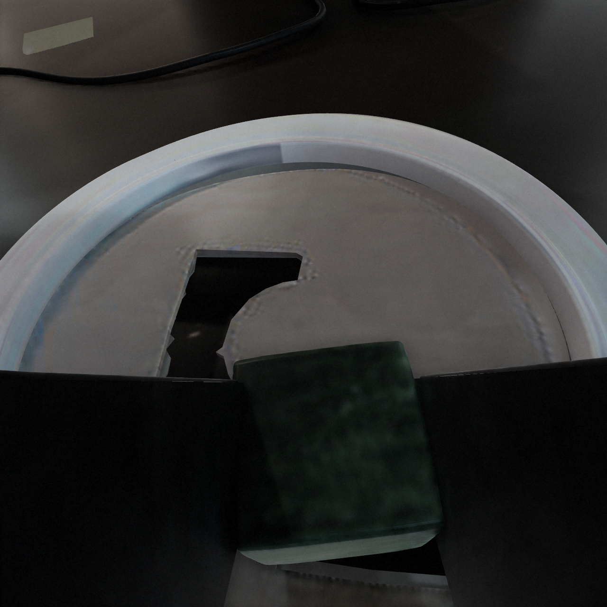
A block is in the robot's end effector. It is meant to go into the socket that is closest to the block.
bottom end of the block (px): x=333, y=476
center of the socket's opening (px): x=369, y=489
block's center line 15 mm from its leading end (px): x=330, y=457
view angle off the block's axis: 12.4°
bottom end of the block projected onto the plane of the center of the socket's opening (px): x=333, y=485
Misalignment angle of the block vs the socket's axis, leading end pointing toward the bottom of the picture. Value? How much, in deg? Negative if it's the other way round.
-1.9
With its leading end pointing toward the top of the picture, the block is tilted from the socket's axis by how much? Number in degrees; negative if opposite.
1.9
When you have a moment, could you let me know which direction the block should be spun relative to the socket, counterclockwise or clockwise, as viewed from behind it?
Clockwise
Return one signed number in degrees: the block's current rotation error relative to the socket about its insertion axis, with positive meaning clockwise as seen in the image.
-10.7
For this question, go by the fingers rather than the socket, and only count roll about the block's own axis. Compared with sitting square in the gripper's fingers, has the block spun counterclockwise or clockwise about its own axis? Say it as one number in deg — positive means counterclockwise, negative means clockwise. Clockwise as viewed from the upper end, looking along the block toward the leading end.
6.2
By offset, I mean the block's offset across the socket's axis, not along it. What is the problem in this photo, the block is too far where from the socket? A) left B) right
A
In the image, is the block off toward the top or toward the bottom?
Top
